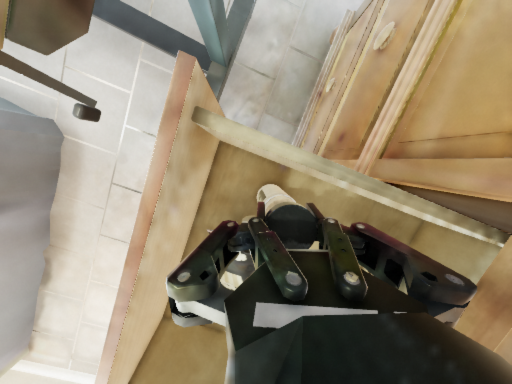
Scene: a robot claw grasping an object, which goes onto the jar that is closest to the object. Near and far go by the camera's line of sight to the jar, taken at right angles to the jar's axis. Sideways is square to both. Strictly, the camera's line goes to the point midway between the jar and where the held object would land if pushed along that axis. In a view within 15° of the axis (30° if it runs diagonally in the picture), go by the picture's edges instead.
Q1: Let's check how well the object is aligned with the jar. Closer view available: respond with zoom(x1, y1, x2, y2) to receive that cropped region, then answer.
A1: zoom(240, 180, 340, 280)
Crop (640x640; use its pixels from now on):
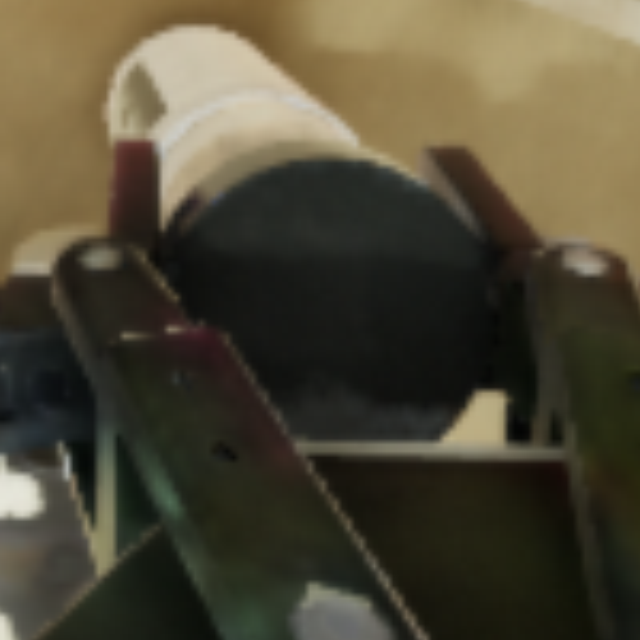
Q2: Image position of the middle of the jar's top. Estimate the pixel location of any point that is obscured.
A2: (274, 238)
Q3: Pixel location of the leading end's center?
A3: (306, 293)
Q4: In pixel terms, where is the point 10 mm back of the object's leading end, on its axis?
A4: (322, 319)
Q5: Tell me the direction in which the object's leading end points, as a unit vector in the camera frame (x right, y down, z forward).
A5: [-0.01, -0.14, 0.99]
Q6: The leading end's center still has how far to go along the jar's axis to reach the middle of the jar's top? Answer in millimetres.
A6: 22.3 mm
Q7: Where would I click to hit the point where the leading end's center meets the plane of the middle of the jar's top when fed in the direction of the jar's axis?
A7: (272, 237)
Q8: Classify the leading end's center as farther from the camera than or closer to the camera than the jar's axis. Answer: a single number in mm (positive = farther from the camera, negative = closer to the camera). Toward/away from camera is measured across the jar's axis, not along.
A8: -0.4
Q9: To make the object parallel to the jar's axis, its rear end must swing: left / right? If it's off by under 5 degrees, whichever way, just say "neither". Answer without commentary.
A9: neither
